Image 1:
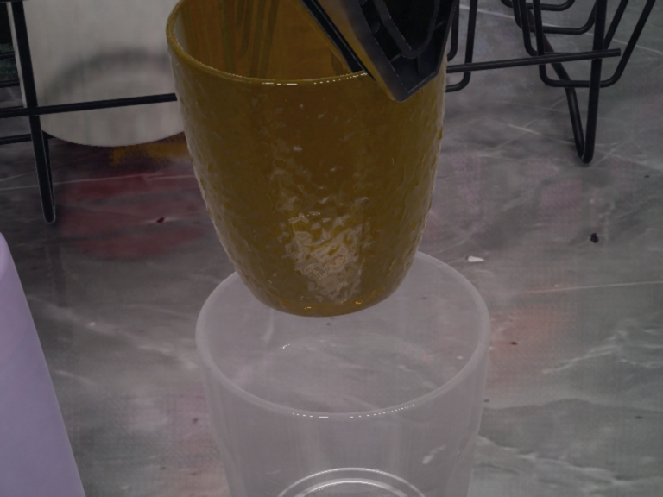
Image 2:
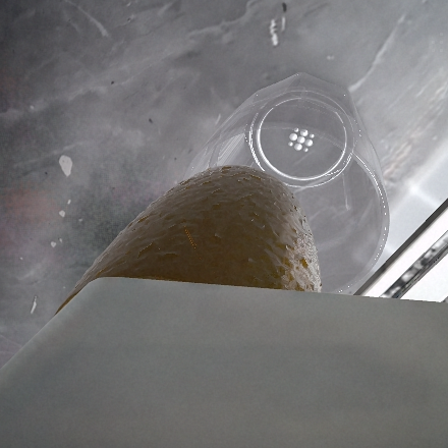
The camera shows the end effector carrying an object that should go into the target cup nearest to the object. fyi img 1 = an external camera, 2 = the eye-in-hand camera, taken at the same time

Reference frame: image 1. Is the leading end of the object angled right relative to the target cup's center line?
Yes

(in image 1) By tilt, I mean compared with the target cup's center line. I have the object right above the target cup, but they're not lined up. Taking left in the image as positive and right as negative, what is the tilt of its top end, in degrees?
2°

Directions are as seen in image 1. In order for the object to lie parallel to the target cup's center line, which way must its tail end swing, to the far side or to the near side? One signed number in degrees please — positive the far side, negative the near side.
0

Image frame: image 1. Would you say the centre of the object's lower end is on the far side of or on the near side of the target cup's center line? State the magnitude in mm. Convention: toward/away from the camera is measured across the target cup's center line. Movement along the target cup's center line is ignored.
Far side, 14 mm

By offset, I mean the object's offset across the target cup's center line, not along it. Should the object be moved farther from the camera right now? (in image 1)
No

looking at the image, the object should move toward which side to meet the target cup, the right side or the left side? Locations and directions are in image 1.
the right side

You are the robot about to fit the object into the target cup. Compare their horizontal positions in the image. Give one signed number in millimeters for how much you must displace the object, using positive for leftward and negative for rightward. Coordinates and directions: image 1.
-4 mm
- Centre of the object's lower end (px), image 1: x=325, y=268
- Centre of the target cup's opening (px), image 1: x=342, y=321
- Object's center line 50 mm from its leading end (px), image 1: x=313, y=117
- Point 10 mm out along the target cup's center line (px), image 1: x=341, y=293
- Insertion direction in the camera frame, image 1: [0.03, 0.82, 0.57]
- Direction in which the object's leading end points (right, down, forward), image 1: [0.06, 0.82, 0.57]
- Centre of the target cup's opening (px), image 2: x=279, y=222
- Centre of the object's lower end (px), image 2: x=241, y=220
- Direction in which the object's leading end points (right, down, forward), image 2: [0.21, -0.54, 0.81]
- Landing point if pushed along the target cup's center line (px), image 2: x=246, y=208
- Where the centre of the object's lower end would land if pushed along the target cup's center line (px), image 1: x=327, y=294
